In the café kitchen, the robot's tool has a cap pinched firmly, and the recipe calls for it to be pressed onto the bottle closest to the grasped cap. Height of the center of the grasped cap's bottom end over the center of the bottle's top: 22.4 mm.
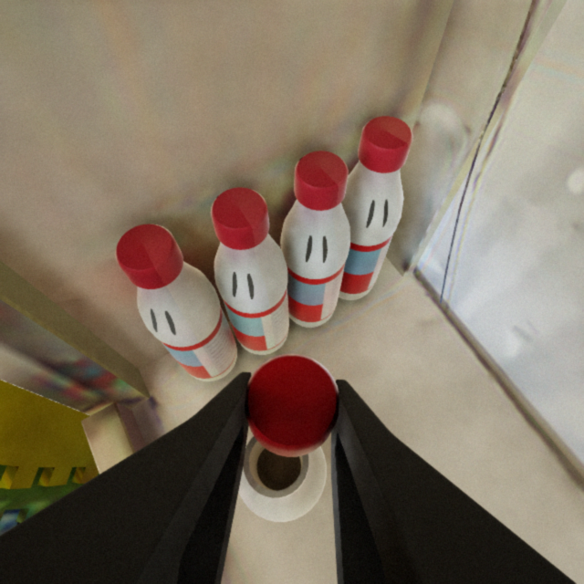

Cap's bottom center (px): (291, 409)
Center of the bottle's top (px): (275, 460)
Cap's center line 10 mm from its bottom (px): (291, 402)
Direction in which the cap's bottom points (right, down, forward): [-0.02, 0.45, 0.89]
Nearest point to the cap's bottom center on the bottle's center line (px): (272, 455)
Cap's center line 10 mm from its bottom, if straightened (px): (291, 402)
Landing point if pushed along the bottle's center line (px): (291, 421)

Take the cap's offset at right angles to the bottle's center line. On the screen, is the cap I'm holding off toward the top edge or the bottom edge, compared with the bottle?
top
